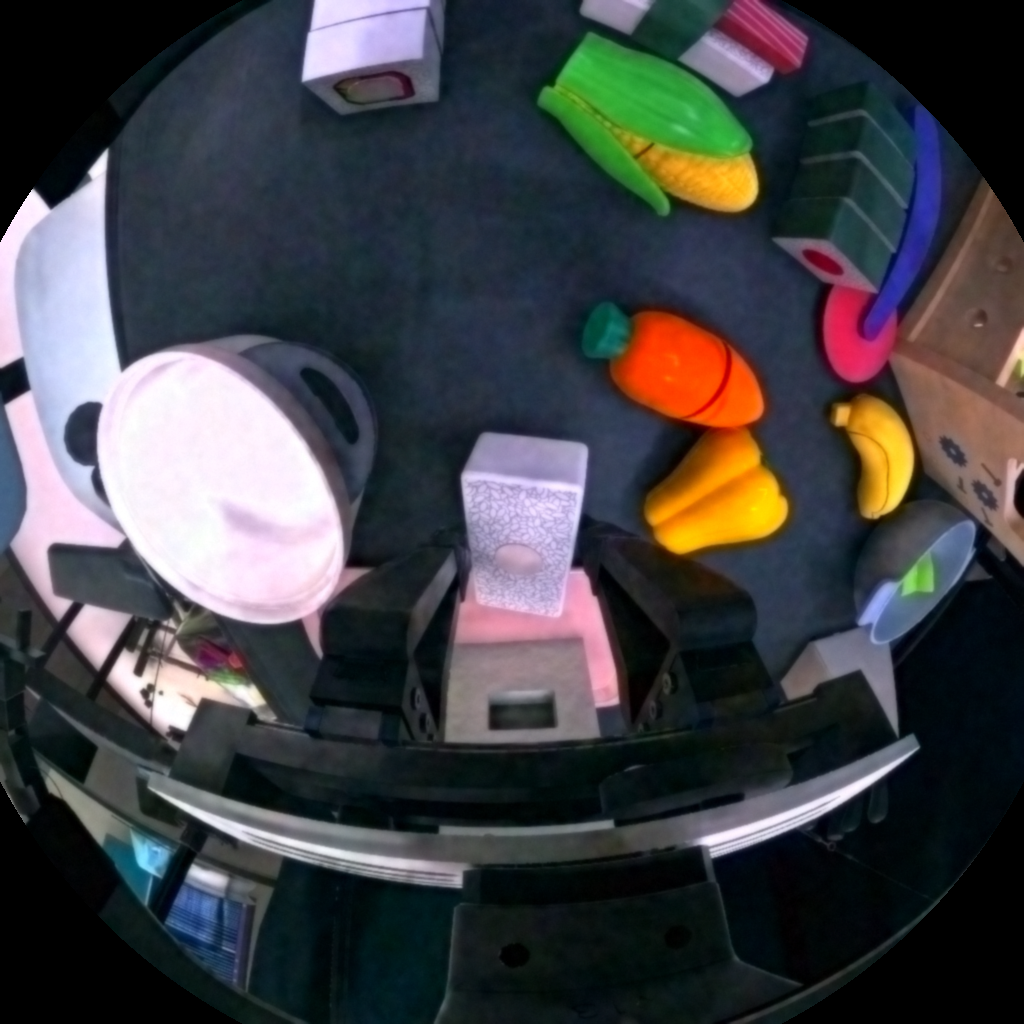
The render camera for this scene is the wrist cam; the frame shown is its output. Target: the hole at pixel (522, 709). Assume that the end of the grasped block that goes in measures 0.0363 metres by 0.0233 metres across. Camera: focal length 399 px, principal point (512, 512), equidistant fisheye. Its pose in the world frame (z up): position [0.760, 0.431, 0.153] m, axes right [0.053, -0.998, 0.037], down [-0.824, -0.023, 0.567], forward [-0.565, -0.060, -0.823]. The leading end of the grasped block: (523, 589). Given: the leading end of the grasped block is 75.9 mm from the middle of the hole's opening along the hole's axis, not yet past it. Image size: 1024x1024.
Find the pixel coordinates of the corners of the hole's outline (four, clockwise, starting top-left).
(487, 691), (554, 689), (558, 727), (487, 730)
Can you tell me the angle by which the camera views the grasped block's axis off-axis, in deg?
34
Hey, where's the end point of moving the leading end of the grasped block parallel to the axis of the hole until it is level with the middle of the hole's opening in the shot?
(522, 681)
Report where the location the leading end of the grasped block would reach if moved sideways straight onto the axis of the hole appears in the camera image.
(523, 623)
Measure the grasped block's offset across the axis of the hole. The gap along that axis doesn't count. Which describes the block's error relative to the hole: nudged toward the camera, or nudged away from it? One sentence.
It's nudged away from the camera.
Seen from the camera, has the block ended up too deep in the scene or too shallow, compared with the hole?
Too deep
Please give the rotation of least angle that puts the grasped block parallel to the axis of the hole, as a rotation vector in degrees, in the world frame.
[-1, 10, 0]
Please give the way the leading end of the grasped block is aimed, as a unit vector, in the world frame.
[-0.98, -0.07, -0.18]
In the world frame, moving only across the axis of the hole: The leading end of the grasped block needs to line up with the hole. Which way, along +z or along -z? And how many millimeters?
19 mm +z
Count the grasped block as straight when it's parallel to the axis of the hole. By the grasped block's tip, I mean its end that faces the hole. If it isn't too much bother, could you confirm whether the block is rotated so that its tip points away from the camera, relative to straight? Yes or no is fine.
Yes
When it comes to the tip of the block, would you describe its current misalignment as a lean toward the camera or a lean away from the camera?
Away
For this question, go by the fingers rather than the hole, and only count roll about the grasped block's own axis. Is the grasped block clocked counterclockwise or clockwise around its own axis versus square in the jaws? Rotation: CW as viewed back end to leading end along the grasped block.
clockwise
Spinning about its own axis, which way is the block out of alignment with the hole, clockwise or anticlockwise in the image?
It's out clockwise.
